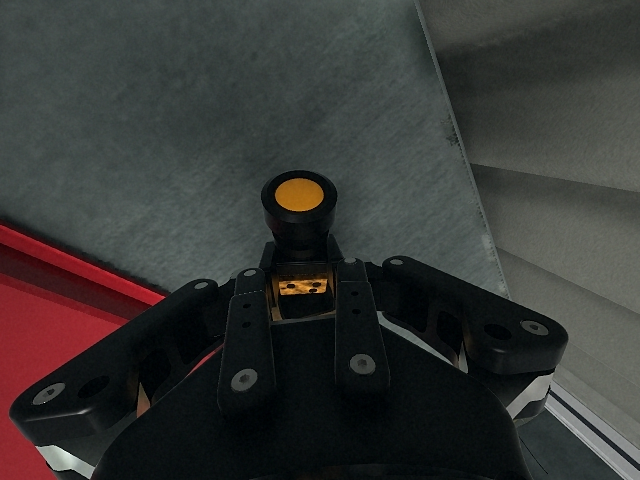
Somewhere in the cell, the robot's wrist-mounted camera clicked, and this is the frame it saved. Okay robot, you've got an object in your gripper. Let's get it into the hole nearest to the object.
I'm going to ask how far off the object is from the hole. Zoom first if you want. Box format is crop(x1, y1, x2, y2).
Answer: crop(180, 80, 450, 350)
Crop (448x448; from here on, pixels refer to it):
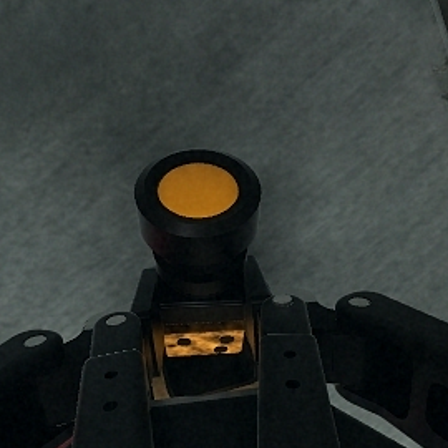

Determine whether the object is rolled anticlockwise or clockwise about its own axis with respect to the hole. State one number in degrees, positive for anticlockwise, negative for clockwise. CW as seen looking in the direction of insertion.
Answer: -13

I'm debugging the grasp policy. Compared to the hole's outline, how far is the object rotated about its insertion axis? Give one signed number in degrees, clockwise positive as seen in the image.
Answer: 13°

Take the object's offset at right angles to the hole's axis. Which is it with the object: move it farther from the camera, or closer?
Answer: Move it closer to the camera, 5.2 mm.

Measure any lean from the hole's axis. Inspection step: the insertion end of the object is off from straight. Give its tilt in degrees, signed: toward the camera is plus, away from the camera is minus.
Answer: -13°

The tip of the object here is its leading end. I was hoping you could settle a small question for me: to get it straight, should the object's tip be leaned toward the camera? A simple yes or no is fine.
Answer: Yes

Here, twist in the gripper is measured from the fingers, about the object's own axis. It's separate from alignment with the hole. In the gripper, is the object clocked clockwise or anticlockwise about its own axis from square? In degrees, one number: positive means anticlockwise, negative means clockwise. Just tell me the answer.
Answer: -2

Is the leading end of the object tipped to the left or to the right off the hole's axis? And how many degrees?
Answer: 1° left

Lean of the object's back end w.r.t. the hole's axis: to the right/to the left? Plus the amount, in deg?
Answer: 1° right

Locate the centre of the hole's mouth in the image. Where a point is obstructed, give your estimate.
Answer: (205, 350)

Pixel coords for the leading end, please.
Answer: (202, 316)

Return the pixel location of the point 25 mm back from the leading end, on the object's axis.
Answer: (201, 281)

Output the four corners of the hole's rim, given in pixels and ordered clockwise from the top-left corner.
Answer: (155, 326), (230, 308), (260, 377), (174, 401)

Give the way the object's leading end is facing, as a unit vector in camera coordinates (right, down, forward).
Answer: [-0.04, 0.59, 0.81]

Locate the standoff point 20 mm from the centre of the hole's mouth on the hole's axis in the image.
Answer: (202, 318)

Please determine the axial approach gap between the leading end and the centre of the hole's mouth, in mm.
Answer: 14.9

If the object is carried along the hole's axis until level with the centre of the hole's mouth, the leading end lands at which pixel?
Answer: (204, 340)
